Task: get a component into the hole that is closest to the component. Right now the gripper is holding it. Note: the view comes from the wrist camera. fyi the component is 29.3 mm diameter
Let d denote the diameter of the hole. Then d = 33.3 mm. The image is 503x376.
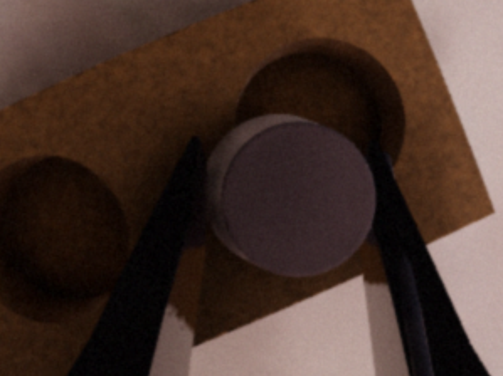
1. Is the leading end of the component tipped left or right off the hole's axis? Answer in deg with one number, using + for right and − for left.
-0.3
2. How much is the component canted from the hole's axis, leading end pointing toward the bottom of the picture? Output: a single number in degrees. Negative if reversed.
2.1
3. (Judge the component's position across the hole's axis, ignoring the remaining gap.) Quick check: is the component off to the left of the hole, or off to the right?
It's off to the left.
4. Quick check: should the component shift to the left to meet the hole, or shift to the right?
It should shift to the right.
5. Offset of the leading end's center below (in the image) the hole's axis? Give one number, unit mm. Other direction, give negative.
13
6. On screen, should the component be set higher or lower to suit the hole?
higher
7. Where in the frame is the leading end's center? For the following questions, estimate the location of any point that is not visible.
x=279, y=190
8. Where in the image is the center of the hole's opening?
x=321, y=123
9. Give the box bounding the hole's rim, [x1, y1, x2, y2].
[235, 37, 405, 208]
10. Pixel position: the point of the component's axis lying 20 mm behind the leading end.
x=289, y=195
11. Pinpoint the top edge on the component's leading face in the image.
x=278, y=114
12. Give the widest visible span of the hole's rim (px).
172 px
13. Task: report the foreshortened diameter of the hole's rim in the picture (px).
169 px
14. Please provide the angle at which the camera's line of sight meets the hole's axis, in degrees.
8.4°
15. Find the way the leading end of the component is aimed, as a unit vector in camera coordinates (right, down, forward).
[-0.16, 0.00, 0.99]
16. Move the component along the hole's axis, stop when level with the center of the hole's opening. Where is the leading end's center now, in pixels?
x=278, y=190
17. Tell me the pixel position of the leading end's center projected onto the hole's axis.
x=322, y=122
